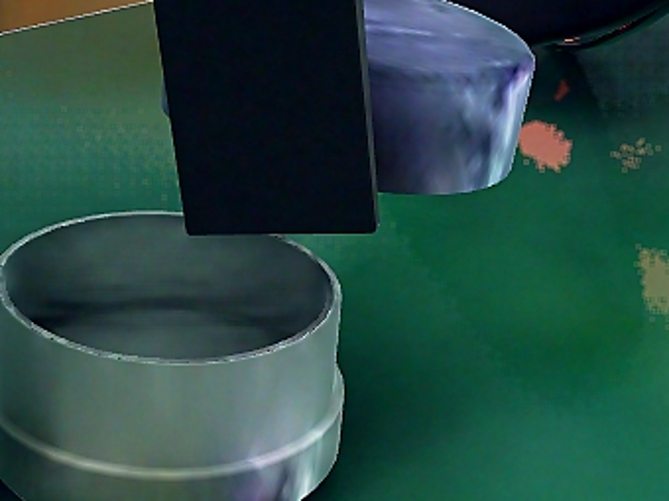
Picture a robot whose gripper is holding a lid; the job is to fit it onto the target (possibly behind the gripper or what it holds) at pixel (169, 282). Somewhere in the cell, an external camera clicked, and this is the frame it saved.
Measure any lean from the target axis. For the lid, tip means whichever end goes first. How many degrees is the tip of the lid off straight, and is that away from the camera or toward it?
4°, toward the camera
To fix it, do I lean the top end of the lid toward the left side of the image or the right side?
Left side
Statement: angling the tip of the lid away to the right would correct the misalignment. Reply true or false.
true
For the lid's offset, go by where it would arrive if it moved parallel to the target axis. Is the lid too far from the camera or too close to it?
Too far from the camera, by 20.5 mm.
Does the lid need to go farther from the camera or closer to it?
Closer to the camera, by 20.5 mm.
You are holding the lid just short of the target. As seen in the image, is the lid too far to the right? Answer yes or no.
Yes
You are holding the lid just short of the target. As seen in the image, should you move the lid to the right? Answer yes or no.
No
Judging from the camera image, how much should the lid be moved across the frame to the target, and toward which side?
27.1 mm toward the left
